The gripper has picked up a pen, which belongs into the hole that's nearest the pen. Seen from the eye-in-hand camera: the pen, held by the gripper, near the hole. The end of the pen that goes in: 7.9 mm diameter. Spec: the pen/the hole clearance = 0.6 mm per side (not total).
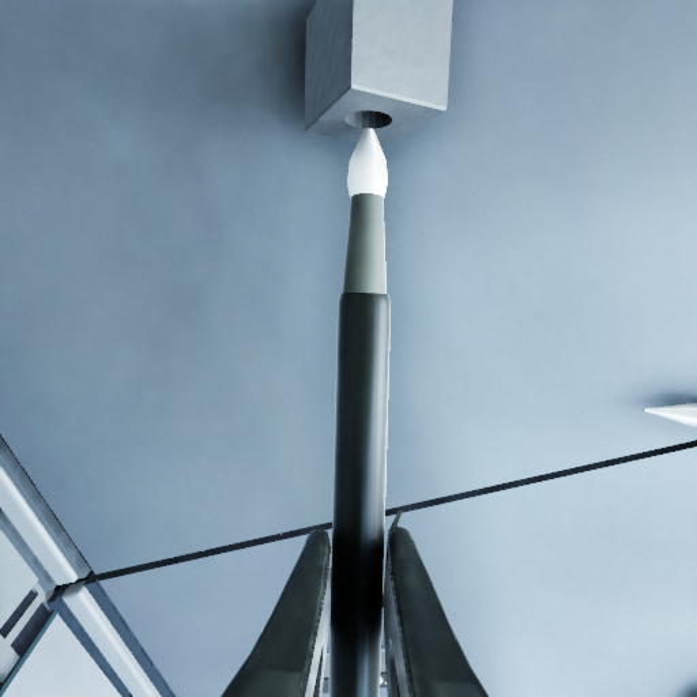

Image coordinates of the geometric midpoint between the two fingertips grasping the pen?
(358, 547)

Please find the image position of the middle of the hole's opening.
(368, 120)

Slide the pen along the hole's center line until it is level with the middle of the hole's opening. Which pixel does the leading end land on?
(369, 119)

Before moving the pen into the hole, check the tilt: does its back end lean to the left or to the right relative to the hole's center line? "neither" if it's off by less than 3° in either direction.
neither

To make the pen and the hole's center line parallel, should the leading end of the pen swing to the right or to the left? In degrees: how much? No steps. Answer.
Right, 1°

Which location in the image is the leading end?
(368, 130)

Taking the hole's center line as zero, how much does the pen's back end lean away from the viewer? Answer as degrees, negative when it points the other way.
-4

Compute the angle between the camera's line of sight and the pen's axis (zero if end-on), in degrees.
67°

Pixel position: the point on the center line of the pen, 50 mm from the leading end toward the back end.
(362, 384)

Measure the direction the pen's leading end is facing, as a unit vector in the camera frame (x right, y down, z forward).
[0.02, -1.00, -0.06]

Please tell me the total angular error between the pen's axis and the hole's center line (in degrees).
4°
